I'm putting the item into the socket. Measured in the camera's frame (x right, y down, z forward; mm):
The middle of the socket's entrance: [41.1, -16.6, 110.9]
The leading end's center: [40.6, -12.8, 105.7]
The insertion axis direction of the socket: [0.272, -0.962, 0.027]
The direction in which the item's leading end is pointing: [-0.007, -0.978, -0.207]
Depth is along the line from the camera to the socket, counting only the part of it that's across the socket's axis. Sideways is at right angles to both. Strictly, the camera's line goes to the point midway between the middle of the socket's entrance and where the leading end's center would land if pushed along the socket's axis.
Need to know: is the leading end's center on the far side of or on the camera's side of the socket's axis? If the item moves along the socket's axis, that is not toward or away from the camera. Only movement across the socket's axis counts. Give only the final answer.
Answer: camera's side
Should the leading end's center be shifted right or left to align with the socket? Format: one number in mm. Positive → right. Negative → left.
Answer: -2.1
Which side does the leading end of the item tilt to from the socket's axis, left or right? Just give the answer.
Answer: left
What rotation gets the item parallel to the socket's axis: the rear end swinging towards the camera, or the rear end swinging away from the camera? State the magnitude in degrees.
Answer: 18° towards
